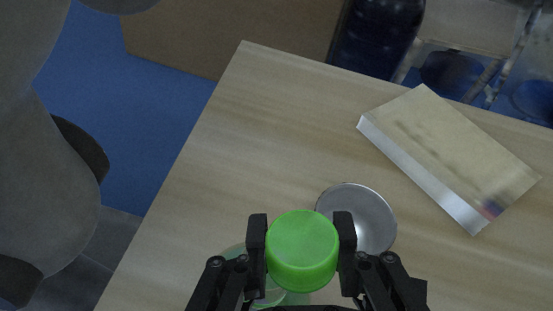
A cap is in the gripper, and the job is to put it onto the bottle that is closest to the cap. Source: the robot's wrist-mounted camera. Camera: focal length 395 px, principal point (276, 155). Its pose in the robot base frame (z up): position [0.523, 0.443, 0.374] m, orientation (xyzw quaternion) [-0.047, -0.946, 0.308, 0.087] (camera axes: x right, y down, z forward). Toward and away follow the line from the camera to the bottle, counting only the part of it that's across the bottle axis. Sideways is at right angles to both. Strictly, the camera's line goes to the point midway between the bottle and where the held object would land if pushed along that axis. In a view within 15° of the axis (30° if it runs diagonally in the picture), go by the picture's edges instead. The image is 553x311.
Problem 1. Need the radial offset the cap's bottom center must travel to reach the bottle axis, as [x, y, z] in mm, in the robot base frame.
[13.8, -2.1, 0.0]
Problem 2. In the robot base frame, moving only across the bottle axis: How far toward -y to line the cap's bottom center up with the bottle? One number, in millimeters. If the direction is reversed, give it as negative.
2.1
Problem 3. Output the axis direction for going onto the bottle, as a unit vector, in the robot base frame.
[0.00, 0.00, -1.00]
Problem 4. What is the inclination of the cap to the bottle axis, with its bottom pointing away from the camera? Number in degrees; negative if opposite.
-4.4
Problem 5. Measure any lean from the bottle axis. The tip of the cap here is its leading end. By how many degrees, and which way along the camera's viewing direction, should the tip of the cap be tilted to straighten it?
4.4° away from the camera
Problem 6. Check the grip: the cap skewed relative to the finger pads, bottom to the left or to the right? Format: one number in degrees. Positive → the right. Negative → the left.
0.3
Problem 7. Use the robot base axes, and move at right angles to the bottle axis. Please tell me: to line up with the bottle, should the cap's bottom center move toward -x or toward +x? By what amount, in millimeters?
13.8 mm +x
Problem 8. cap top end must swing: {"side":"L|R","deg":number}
{"side":"R","deg":13.8}
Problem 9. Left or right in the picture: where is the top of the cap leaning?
Left
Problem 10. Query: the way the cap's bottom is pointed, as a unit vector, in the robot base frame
[-0.17, 0.18, -0.97]
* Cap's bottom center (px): (301, 260)
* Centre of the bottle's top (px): (267, 264)
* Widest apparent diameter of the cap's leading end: 71 px
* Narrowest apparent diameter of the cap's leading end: 63 px
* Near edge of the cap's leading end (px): (289, 291)
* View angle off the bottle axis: 22.1°
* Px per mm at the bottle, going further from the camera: 2.2
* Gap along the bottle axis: 6.7 mm
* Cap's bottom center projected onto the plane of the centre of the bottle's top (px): (298, 266)
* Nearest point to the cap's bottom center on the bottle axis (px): (269, 258)
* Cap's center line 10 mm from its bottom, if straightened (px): (306, 251)
